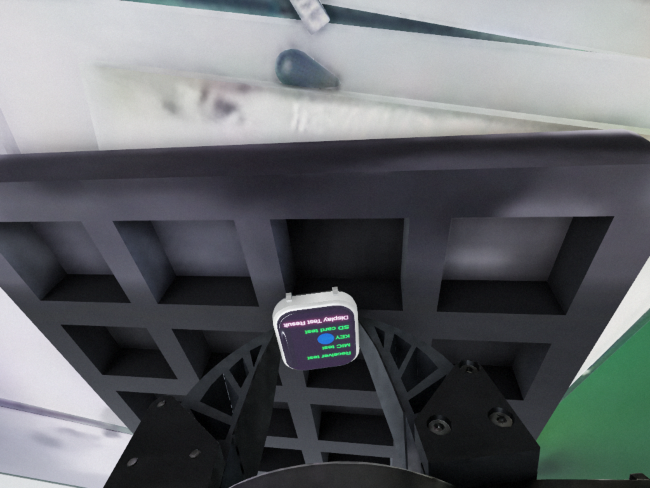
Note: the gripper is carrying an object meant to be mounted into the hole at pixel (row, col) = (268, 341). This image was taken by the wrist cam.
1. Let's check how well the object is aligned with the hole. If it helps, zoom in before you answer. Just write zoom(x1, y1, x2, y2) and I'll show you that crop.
zoom(150, 140, 440, 430)
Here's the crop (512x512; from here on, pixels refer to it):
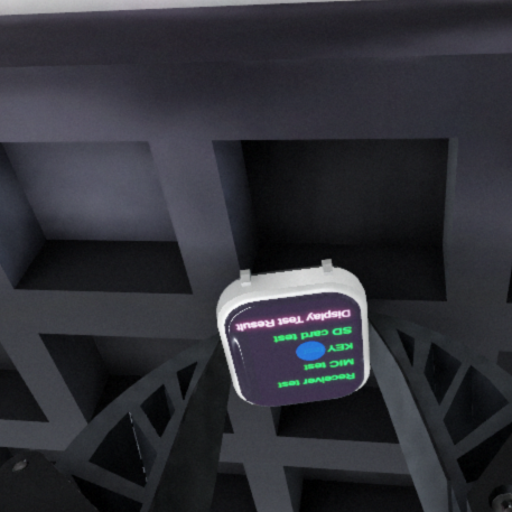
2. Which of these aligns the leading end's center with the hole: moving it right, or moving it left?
right
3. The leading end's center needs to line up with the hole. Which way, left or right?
right
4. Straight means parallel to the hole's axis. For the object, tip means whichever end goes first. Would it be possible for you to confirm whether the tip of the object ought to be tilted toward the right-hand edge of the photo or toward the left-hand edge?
It ought to be tilted toward the right-hand edge.
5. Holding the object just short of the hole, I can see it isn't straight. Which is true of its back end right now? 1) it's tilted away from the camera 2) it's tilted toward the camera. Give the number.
2
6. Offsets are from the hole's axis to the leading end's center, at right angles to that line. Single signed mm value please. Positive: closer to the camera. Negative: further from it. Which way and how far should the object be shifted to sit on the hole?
27.3
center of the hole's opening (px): x=338, y=227
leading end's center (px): x=294, y=320
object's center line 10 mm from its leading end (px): x=297, y=350
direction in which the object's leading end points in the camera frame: [-0.09, -0.59, 0.80]
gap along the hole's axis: 9.1 mm
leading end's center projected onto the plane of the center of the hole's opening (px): x=299, y=294
